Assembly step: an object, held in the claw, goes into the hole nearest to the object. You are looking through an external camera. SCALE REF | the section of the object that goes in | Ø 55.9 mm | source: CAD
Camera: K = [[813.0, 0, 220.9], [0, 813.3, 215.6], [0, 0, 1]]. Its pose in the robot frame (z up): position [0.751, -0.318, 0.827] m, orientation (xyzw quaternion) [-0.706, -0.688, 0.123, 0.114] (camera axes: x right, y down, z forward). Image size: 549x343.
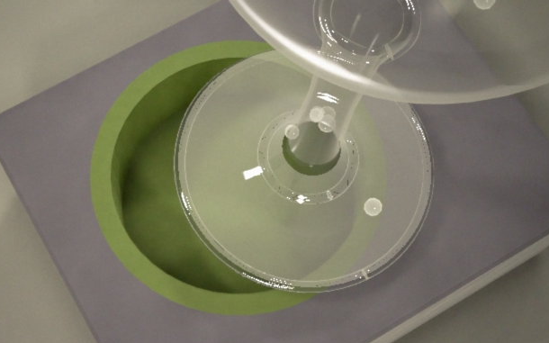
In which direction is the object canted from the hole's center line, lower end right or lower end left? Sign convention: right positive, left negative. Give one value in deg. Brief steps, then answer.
Lower end at [304, 166]
50 mm back along its center line: [347, 58]
If it were straight, that would be at [329, 43]
The difference has a component of 19.4 px right
At about 6.39 px/mm, that's 19.4 / 6.39 = 3.0 mm
Its upper end leans asin(3.0 / 50) = 3° that way, so its lower end points left
So: -3
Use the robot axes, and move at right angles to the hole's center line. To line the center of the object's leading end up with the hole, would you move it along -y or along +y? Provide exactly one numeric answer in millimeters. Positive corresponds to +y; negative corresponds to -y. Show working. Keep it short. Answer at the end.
Move right ≈ -14.4 mm, along [0.14, 0.99, 0.00]
Move to the far side ≈ -0.3 mm, along [-0.99, 0.14, 0.00]
y: -14.4 × 0.99 + -0.3 × 0.14 = -14.3 mm
So: -14.3
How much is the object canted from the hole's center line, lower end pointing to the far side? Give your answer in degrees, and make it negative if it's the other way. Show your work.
Lower end at [304, 166]
50 mm back along its center line: [347, 58]
If it were straight, that would be at [329, 43]
The difference has a component of 13.1 px to the near side
At about 5.56 px/mm, that's 13.1 / 5.56 = 2.4 mm
Its upper end leans asin(2.4 / 50) = 3° that way, so its lower end points to the far side
So: 3
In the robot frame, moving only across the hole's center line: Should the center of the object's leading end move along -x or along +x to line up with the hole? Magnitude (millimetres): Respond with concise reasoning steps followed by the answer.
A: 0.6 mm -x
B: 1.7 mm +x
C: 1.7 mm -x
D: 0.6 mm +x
Move right ≈ -14.4 mm, along [0.14, 0.99, 0.00]
Move to the far side ≈ -0.3 mm, along [-0.99, 0.14, 0.00]
x: -14.4 × 0.14 + -0.3 × -0.99 = -1.7 mm
So: C
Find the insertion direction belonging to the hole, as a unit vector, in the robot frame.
[0.00, 0.00, -1.00]
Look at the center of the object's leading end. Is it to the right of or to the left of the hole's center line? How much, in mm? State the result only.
14.4 mm right
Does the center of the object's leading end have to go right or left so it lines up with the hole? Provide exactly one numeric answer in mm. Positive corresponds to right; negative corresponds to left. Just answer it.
-14.4
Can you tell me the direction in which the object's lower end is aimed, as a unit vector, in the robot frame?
[-0.06, -0.05, -1.00]
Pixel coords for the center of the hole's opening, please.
[237, 169]
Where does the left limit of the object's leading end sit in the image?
[175, 150]
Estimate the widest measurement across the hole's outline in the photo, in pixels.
255
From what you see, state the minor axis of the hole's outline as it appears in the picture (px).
235
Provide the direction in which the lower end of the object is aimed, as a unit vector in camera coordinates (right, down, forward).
[-0.04, 0.28, 0.96]
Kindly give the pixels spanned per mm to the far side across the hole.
4.2
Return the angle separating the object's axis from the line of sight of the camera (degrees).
21
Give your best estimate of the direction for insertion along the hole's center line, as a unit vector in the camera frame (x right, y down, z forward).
[0.02, 0.33, 0.94]
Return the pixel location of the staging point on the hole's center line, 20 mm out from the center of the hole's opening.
[238, 130]
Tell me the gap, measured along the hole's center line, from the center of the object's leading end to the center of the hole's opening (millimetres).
4.7
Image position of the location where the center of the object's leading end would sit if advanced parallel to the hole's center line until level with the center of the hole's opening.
[302, 174]
